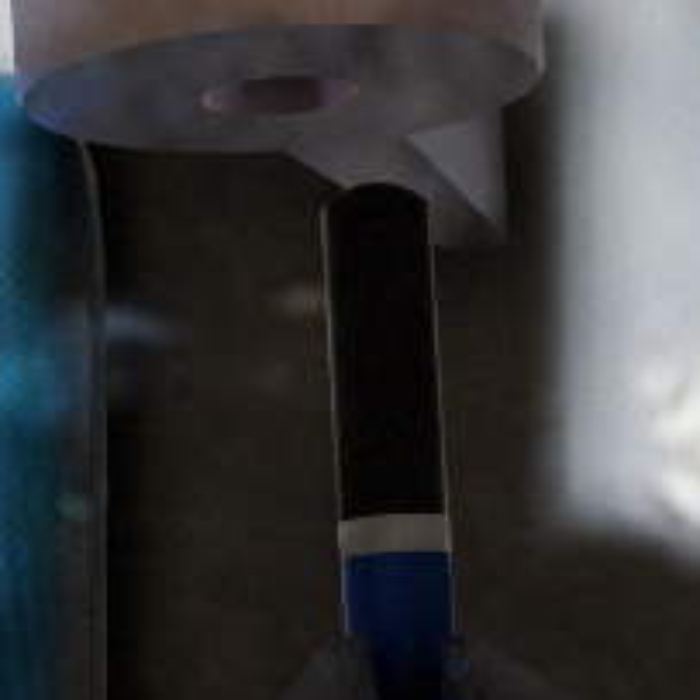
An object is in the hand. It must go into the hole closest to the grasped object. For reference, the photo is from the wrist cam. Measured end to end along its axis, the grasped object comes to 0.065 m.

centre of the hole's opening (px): [279, 96]
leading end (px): [374, 187]
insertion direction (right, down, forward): [-0.05, -1.00, -0.03]
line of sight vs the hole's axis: 77 degrees
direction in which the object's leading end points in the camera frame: [-0.05, -1.00, 0.08]
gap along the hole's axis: 5.9 mm
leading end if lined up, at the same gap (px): [284, 183]
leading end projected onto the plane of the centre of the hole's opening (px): [369, 102]

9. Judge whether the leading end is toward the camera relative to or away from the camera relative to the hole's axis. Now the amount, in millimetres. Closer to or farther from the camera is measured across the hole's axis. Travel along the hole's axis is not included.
3.4 mm away

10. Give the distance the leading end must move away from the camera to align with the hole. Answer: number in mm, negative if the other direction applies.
-3.4

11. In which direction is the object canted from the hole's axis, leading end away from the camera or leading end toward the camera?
away

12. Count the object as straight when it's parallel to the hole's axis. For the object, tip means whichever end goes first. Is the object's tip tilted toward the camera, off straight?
No.

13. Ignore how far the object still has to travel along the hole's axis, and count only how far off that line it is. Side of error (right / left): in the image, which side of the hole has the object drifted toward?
Right

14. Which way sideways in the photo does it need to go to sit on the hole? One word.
left
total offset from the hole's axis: 7.1 mm
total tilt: 6 degrees
